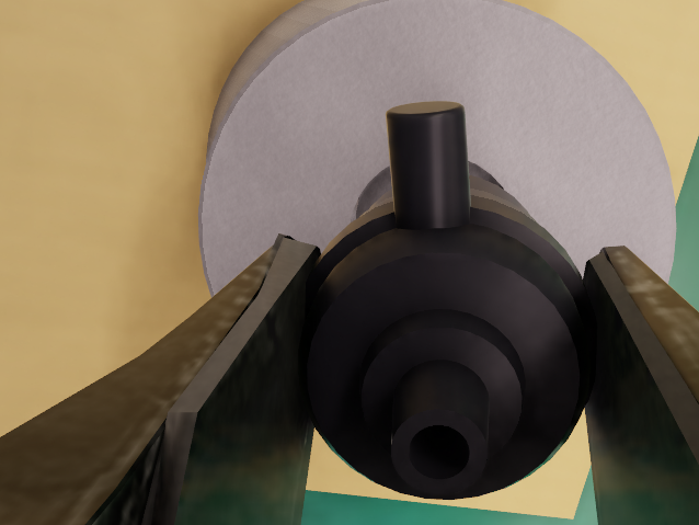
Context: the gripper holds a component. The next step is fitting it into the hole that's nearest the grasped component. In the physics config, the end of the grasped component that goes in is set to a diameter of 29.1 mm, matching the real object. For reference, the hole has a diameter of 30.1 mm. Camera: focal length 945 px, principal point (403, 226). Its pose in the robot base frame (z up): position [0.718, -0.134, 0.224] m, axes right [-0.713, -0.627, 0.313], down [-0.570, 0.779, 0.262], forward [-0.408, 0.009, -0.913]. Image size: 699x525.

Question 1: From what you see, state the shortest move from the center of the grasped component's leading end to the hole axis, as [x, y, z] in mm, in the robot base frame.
[-0.5, 4.4, -0.8]
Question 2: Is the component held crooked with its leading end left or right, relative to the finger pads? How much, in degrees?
0°
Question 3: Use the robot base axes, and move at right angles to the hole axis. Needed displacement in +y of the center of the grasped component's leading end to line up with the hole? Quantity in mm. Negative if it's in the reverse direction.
4
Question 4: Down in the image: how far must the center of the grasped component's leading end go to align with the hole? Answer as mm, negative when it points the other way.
4
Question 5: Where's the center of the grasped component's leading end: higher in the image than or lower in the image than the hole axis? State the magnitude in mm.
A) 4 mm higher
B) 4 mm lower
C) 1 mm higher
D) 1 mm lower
A
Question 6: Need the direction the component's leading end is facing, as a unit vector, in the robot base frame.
[-0.26, -0.26, -0.93]
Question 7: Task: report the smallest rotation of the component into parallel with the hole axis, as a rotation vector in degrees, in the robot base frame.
[3, 2, -1]
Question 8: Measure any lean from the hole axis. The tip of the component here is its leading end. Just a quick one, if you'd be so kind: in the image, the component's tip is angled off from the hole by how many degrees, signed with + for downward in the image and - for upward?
-4°
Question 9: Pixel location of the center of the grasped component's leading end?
(447, 268)
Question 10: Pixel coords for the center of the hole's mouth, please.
(433, 237)
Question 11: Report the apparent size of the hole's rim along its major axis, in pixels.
170
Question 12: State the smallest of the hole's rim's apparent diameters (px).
163
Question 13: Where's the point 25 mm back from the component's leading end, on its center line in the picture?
(443, 340)
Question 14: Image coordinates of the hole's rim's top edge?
(434, 153)
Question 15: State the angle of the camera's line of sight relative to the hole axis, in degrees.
14
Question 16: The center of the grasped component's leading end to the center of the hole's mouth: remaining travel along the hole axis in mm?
Hard to tell when looking along the axis: roughly 28 to 45 mm. A side view would settle it.
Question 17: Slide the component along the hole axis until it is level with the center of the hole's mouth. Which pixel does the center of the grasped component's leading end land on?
(448, 217)
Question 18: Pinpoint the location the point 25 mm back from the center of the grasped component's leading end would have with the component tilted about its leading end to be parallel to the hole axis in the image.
(445, 327)
